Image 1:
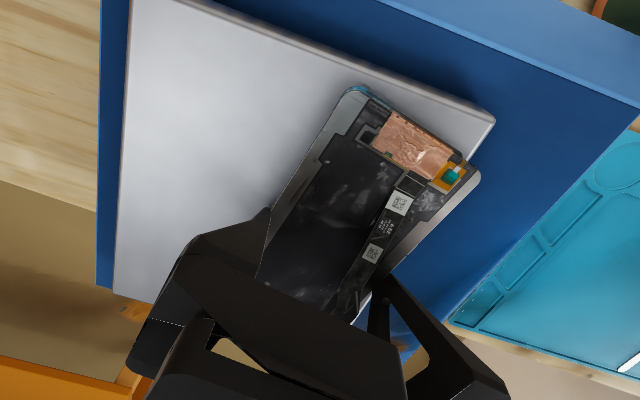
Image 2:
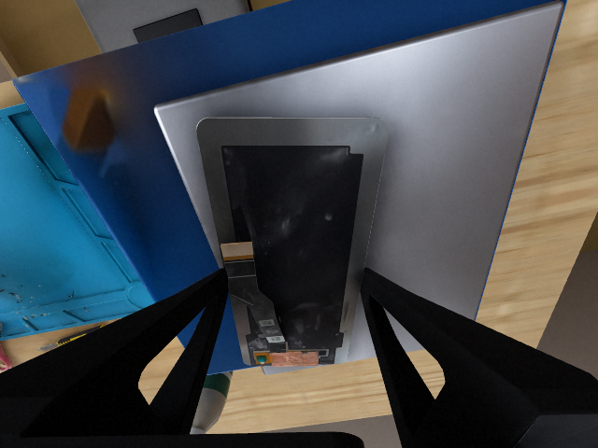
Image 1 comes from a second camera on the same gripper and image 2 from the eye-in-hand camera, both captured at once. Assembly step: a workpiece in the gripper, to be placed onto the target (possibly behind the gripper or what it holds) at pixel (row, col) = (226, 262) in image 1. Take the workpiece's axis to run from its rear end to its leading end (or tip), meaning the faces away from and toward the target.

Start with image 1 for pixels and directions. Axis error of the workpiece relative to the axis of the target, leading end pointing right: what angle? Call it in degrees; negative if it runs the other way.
-1.0
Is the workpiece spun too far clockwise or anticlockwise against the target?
clockwise
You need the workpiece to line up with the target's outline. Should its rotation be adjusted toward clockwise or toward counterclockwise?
It should be adjusted toward counterclockwise.
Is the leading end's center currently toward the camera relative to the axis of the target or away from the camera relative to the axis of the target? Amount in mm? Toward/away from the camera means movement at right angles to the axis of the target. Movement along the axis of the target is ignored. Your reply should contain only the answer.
away, 3 mm
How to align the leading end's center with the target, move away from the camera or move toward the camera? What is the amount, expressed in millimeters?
toward, 3 mm
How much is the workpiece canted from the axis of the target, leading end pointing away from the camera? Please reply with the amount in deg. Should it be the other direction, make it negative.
1.2
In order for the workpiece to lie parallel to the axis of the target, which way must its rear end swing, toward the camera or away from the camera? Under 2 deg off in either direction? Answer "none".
none
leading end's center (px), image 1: (325, 248)
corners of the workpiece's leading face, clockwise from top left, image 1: (351, 78), (488, 170), (310, 349), (208, 306)
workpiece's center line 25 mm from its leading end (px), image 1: (323, 282)
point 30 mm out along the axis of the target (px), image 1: (247, 265)
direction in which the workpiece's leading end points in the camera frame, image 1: [0.05, -0.50, 0.86]
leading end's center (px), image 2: (295, 278)
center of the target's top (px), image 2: (357, 260)
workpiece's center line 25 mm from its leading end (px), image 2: (295, 317)
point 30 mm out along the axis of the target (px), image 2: (378, 302)
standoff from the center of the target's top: 3 mm
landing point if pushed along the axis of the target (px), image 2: (294, 274)
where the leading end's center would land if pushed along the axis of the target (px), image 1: (326, 245)
